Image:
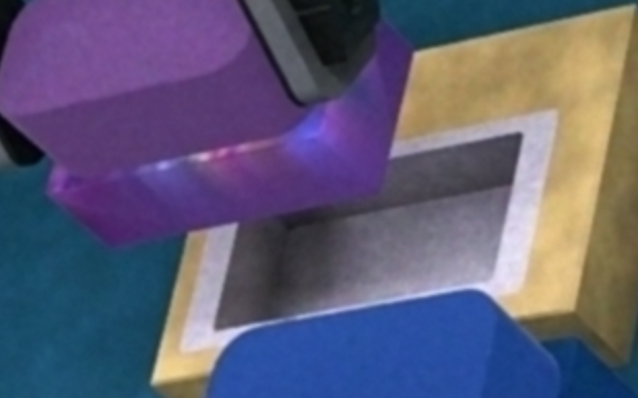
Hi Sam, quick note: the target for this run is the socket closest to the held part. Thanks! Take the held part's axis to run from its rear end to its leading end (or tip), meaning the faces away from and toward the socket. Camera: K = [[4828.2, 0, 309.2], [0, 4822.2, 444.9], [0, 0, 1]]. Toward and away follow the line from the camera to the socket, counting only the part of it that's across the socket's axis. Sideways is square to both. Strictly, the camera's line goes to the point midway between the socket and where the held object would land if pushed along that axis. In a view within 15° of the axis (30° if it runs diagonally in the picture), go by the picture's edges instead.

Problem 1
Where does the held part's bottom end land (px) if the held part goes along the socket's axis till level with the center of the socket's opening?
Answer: [360, 245]

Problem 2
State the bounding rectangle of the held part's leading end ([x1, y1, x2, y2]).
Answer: [105, 45, 415, 249]

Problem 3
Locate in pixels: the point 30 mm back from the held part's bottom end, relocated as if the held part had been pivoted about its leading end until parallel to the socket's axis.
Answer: [162, 56]

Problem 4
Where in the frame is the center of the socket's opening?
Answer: [366, 232]

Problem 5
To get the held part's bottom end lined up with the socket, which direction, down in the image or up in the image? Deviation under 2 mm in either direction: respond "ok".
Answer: up

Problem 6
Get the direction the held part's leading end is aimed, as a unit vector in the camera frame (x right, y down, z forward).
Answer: [0.57, 0.49, 0.66]

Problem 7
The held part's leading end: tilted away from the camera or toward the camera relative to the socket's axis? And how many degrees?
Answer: toward, 1°

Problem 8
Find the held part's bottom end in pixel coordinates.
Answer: [258, 148]

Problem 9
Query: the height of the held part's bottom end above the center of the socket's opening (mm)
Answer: 33.2 mm

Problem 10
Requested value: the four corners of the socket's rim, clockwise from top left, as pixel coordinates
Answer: [246, 187], [524, 130], [492, 280], [211, 332]

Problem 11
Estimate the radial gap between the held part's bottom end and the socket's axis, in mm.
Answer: 2.8 mm
